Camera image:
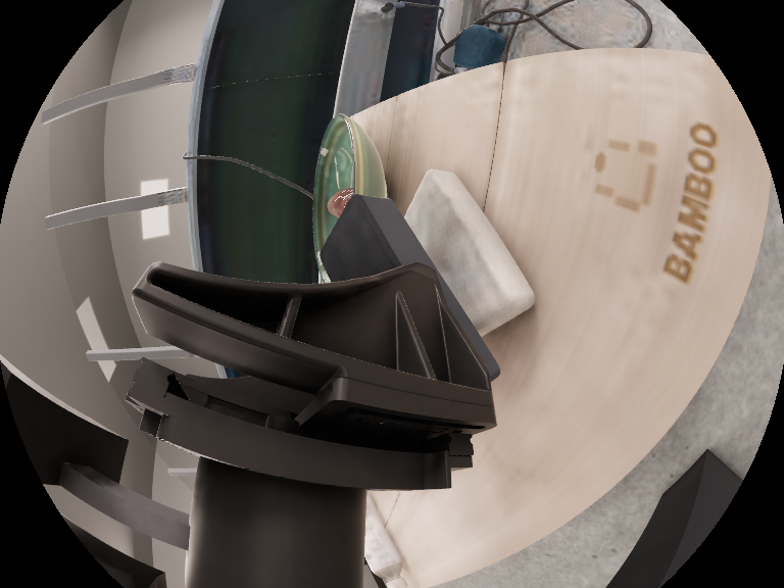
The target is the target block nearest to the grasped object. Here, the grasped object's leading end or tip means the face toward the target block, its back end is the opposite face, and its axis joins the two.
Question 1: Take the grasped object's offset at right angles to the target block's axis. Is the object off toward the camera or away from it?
away
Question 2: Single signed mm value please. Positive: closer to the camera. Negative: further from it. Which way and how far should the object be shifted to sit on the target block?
1.9
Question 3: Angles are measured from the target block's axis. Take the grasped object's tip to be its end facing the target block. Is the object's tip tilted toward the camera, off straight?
No.
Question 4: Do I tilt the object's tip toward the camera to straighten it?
Yes.
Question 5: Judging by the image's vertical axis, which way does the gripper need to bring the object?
Up
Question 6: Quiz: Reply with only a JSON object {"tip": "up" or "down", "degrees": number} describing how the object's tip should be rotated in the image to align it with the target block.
{"tip": "down", "degrees": 2}
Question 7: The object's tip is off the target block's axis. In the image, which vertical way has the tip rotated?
Up
